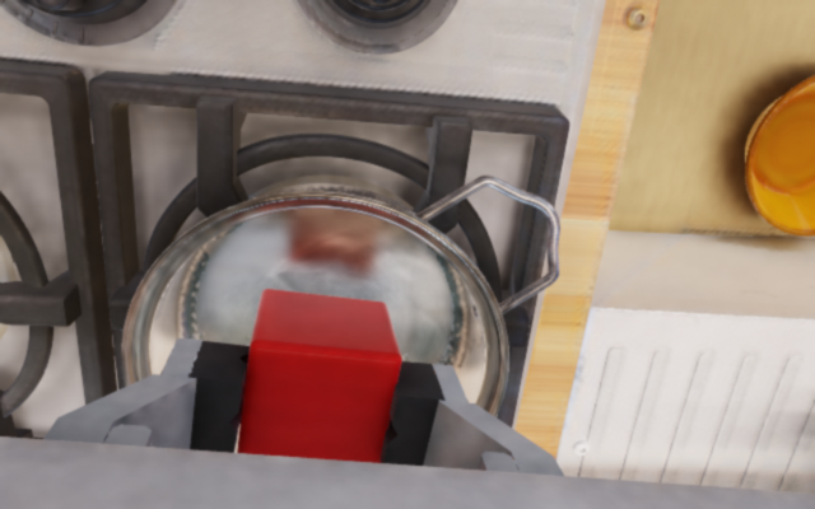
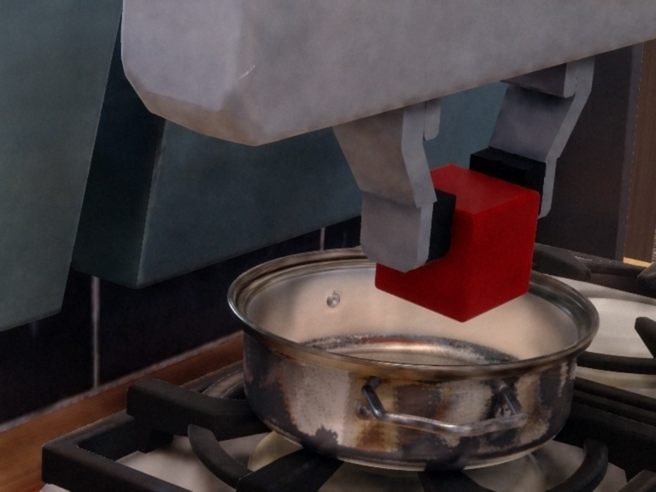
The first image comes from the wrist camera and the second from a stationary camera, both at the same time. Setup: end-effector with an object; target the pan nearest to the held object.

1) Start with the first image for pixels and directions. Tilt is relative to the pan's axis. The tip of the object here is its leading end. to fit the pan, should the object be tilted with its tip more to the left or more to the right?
right
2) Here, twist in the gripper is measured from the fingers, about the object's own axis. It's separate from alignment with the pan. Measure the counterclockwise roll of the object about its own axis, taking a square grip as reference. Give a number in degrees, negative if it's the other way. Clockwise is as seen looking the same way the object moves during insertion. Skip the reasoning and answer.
0
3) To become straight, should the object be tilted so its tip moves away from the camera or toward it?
It should be tilted so its tip moves toward the camera.
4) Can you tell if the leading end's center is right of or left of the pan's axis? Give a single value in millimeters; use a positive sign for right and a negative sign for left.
-2
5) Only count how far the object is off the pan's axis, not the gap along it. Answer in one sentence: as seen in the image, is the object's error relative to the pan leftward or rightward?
Its error is leftward.
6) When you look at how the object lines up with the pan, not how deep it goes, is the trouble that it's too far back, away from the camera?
No
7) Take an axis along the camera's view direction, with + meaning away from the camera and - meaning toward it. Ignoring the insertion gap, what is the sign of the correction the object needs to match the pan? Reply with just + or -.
+
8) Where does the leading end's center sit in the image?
(317, 349)
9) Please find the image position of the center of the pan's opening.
(320, 376)
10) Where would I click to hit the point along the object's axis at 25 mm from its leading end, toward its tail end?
(318, 405)
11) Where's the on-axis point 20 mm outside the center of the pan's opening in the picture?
(314, 426)
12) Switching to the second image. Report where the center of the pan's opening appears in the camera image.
(412, 300)
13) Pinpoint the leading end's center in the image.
(451, 291)
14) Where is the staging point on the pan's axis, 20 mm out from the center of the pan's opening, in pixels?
(418, 228)
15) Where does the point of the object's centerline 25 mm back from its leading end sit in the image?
(460, 202)
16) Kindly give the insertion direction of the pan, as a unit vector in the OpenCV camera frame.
[-0.06, 0.96, 0.28]
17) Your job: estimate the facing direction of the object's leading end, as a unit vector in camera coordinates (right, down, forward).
[-0.07, 0.93, 0.37]
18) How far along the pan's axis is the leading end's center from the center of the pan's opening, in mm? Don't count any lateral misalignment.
5 mm
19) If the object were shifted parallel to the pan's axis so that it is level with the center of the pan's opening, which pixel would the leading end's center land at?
(449, 309)
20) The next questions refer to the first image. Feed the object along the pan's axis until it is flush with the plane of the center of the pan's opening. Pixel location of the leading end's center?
(318, 339)
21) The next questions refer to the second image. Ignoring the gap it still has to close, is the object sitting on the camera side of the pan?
Yes
